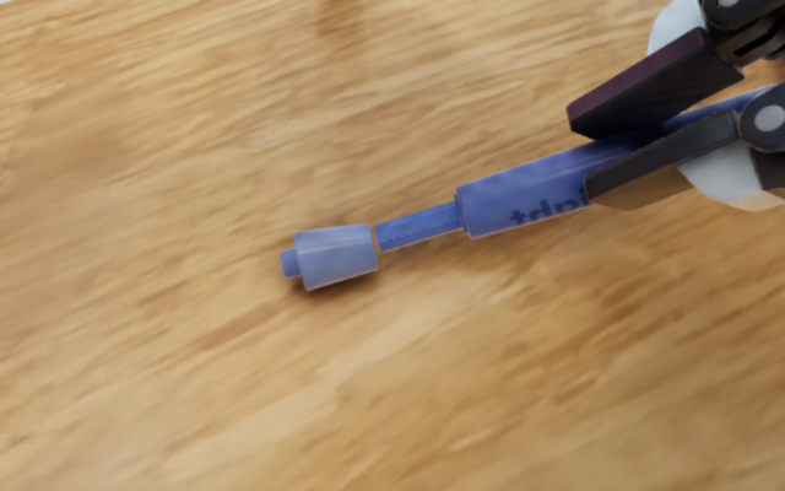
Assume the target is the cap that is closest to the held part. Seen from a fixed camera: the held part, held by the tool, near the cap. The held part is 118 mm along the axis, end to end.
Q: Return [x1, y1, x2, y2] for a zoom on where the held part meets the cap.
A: [330, 170, 470, 310]
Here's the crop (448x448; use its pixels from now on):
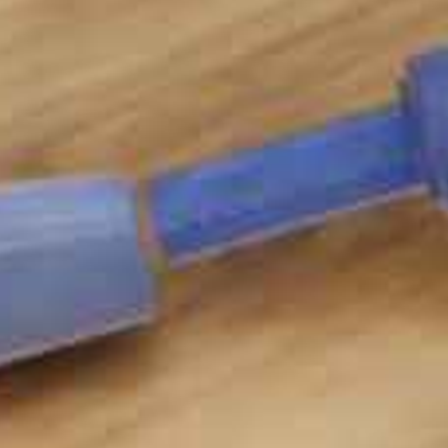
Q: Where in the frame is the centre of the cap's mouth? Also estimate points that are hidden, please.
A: [138, 244]
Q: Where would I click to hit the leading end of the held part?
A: [157, 220]
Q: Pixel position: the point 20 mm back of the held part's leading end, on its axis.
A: [360, 159]
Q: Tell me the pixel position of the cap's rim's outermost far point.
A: [136, 244]
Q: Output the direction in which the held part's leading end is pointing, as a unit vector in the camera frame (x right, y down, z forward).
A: [-0.95, 0.29, 0.11]
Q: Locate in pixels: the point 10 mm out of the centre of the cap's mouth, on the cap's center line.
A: [239, 223]
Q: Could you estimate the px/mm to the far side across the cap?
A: 0.3
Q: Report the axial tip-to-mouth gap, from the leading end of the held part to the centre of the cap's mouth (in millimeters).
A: 2 mm
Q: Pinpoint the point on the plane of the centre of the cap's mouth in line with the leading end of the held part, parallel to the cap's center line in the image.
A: [135, 225]
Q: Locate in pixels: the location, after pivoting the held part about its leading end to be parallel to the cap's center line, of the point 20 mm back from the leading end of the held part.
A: [362, 179]
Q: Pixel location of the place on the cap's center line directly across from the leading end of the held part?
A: [160, 239]
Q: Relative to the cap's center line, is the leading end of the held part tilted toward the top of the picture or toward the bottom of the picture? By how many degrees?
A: Down, 5.3°
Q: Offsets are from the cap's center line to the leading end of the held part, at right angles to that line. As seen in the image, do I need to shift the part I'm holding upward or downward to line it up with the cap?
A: downward
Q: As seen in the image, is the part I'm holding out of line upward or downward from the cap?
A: upward
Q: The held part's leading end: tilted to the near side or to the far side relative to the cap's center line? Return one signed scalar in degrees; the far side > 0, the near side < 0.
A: 10.4
